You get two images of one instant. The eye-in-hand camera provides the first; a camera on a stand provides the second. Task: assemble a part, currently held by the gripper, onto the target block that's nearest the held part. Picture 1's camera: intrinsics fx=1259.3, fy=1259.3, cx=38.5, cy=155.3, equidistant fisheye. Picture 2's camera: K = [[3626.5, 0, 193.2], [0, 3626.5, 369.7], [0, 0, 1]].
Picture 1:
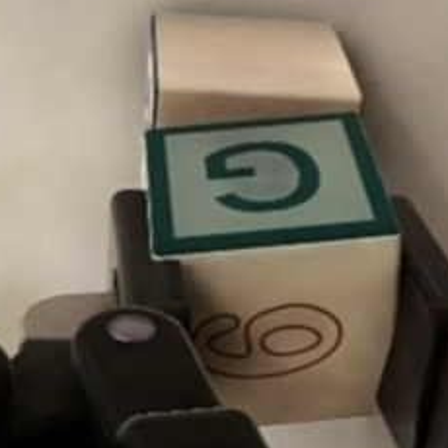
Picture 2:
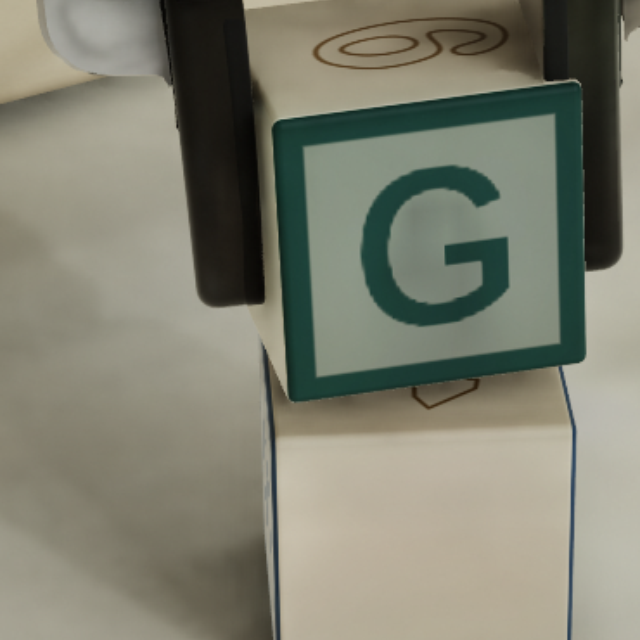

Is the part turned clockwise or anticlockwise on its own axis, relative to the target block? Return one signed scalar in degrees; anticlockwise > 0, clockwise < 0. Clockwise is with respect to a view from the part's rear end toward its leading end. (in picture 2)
8.5
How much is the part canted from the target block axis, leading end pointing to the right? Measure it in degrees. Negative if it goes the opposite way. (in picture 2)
2.1
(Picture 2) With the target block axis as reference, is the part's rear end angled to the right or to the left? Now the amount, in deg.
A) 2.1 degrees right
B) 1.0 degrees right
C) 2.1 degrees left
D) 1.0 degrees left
C
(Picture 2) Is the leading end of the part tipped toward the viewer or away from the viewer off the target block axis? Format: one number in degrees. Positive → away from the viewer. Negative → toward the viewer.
-3.9
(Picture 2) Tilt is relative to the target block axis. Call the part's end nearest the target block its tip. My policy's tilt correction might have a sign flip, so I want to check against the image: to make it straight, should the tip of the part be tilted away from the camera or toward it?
The tip should be tilted away from the camera.
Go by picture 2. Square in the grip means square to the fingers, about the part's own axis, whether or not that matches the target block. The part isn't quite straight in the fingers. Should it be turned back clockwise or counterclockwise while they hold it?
It should be turned back clockwise, 8.6 degrees.
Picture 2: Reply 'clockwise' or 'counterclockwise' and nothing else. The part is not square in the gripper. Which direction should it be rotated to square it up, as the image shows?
clockwise
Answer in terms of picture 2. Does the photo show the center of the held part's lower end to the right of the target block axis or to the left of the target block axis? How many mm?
Left, 1 mm
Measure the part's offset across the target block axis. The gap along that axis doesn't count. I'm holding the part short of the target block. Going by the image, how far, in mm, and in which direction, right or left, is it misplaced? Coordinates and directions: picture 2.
1 mm, left
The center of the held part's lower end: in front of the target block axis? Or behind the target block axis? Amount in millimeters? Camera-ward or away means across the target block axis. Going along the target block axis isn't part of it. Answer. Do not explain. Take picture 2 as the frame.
Behind, 2 mm
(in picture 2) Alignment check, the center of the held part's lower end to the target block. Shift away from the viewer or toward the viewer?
Toward
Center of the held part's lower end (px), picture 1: (254, 207)
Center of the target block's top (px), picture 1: (250, 186)
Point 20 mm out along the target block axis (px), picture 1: (263, 258)
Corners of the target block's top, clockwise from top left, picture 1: (153, 84), (367, 97), (337, 279), (139, 269)
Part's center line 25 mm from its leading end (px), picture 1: (275, 316)
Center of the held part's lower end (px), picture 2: (405, 321)
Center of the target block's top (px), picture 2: (411, 355)
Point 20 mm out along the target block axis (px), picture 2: (411, 179)
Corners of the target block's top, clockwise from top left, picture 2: (255, 288), (545, 275), (580, 428), (269, 441)
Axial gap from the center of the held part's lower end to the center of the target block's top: 3 mm
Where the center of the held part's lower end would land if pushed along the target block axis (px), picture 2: (405, 346)
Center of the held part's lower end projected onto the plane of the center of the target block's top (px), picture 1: (252, 198)
